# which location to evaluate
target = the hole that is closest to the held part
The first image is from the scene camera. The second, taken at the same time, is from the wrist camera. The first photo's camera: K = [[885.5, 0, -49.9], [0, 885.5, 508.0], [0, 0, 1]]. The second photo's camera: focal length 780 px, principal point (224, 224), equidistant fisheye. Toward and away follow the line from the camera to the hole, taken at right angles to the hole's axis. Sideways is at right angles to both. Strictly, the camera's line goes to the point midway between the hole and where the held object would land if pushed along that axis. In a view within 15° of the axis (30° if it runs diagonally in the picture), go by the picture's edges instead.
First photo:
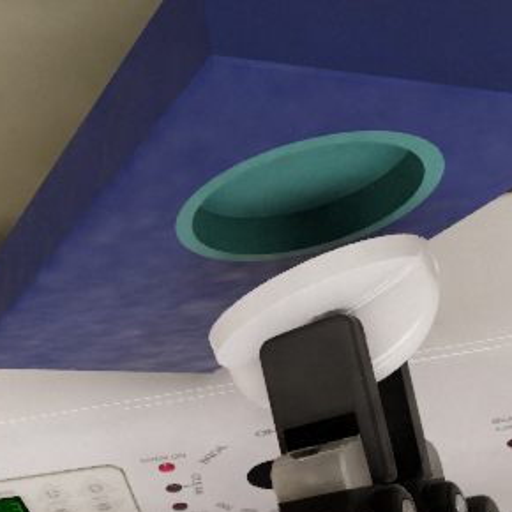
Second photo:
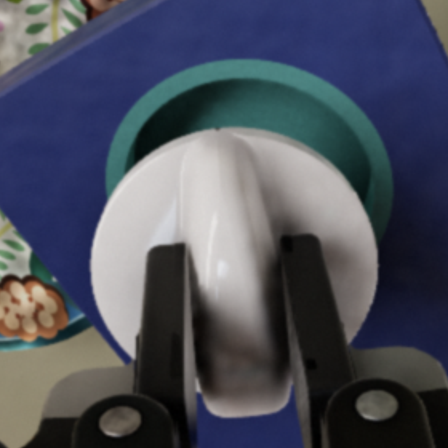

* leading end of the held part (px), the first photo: (314, 297)
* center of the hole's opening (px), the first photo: (303, 205)
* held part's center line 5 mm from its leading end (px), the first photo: (322, 316)
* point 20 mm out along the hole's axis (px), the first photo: (314, 283)
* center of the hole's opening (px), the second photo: (247, 195)
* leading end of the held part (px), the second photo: (234, 263)
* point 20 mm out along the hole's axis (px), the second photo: (239, 250)
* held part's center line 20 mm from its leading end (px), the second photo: (235, 315)
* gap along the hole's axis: 24 mm
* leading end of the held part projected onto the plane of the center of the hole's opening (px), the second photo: (244, 196)
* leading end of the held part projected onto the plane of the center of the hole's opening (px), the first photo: (301, 204)
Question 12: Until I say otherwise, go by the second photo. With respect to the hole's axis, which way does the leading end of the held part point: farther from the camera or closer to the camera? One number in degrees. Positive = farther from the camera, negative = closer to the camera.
12
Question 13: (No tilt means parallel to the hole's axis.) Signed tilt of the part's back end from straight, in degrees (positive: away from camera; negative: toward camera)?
-12°
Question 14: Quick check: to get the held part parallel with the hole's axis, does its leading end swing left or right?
right
